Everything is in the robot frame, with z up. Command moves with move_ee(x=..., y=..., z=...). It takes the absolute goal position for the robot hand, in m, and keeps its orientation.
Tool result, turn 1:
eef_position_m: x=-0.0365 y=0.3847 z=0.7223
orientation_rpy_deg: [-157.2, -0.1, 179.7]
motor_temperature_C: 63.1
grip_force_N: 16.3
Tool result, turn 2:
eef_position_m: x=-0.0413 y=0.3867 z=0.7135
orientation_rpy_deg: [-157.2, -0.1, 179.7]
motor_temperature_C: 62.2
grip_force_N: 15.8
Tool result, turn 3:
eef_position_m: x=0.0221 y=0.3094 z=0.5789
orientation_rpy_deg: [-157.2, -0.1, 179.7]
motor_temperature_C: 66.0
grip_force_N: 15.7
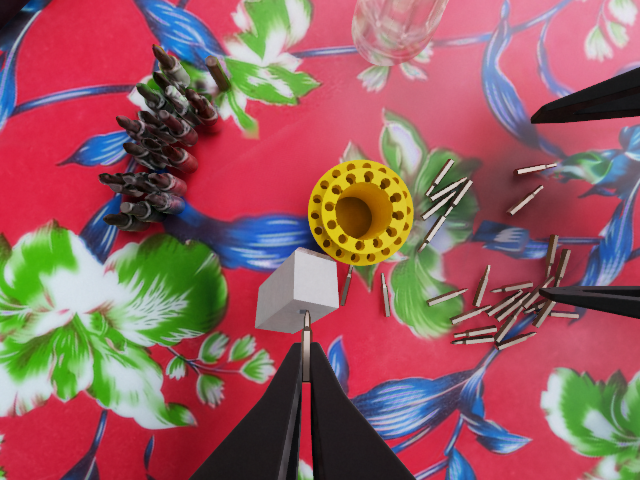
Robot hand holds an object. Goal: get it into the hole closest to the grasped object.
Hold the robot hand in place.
move_ee(x=0.0221, y=0.3094, z=0.5789)
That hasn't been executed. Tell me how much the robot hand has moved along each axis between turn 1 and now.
x=0.0586 y=-0.0753 z=-0.1434
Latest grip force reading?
15.7 N
